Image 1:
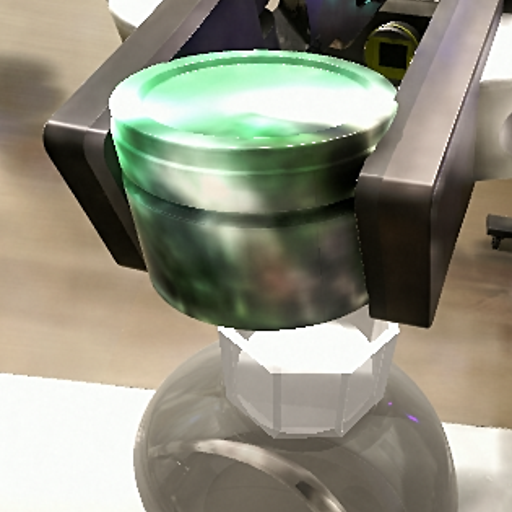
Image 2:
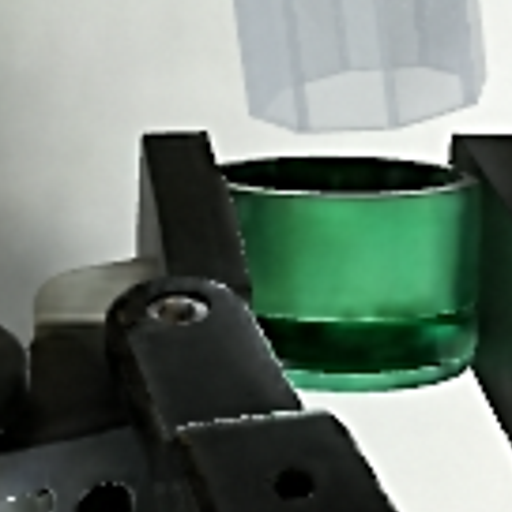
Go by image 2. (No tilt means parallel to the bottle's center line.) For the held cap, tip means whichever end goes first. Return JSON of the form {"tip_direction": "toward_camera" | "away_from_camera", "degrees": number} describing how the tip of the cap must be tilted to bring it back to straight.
{"tip_direction": "toward_camera", "degrees": 11}
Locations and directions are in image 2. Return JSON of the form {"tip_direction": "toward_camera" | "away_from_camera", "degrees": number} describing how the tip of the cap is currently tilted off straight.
{"tip_direction": "away_from_camera", "degrees": 11}
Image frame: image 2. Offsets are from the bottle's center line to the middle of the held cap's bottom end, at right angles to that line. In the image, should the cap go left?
No
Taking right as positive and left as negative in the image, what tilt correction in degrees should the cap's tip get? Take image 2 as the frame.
-7°
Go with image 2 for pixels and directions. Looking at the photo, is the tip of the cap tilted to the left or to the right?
To the right.
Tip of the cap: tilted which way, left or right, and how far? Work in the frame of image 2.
7° to the right
